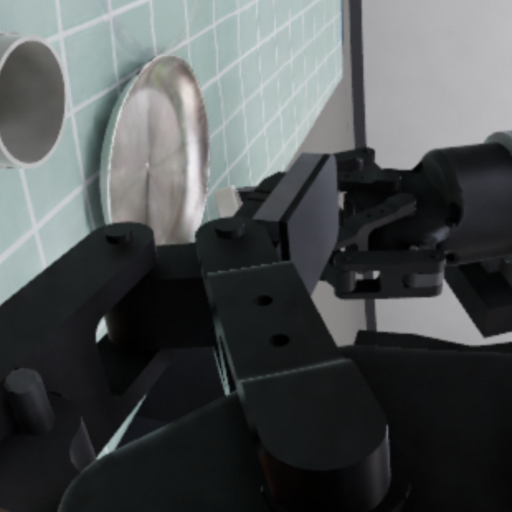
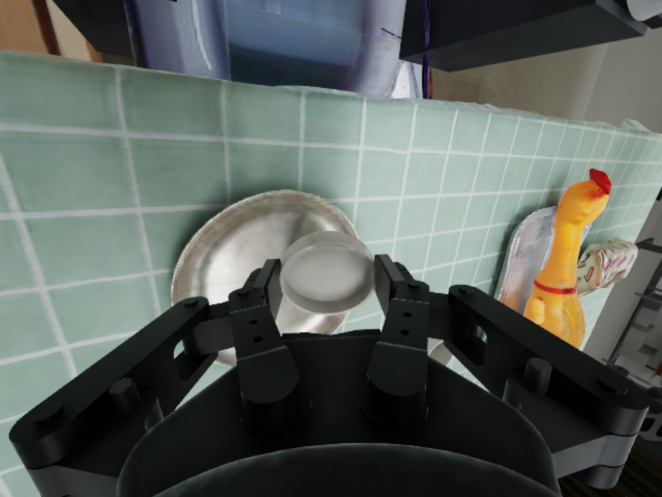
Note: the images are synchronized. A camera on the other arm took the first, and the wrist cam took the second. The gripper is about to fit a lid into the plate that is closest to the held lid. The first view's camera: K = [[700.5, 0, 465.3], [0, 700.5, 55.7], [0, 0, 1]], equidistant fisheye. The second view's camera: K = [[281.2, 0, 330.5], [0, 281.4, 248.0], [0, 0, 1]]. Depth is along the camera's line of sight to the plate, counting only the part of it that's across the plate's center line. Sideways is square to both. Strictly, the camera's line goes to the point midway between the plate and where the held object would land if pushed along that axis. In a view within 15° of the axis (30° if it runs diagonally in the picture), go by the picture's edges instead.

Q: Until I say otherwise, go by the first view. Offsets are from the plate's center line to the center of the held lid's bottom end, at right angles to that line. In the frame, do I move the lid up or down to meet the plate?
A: up

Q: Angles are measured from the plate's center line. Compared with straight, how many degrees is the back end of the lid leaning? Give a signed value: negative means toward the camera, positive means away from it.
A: +15°

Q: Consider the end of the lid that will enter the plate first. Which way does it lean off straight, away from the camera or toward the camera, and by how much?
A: Toward the camera, 15°

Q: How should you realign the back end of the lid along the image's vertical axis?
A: Tilt it down

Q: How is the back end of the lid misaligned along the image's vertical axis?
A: Tilted up

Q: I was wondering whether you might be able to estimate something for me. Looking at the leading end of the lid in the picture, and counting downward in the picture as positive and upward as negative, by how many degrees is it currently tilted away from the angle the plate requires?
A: +25°
